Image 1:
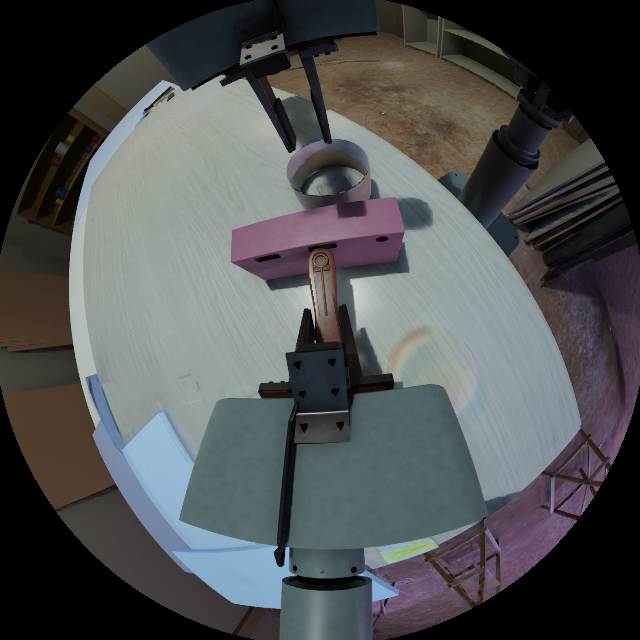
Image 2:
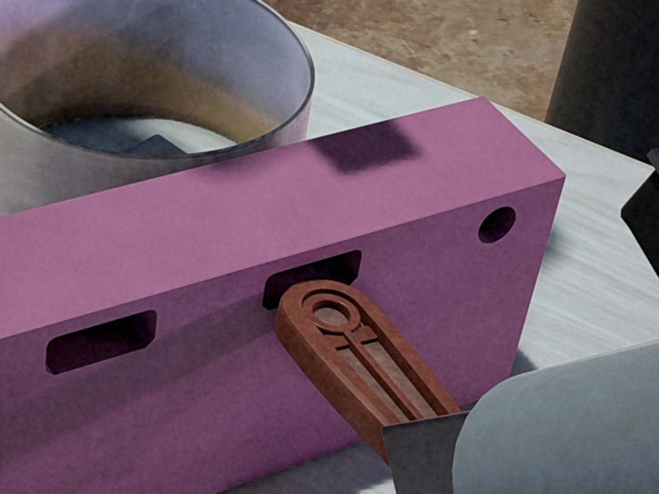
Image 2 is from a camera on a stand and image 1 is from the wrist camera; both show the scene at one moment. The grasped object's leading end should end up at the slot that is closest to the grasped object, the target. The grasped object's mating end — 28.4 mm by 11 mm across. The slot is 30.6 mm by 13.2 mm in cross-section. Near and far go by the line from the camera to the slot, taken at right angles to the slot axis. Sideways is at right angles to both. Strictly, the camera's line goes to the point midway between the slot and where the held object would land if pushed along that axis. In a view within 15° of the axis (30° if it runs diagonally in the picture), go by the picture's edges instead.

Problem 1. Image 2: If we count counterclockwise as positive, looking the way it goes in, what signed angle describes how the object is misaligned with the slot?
-6.8°

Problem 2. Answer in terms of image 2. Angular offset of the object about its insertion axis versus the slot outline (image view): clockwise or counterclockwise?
clockwise

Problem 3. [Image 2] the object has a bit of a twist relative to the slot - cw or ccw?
cw

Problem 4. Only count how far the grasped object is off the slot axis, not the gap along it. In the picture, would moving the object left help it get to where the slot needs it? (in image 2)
No
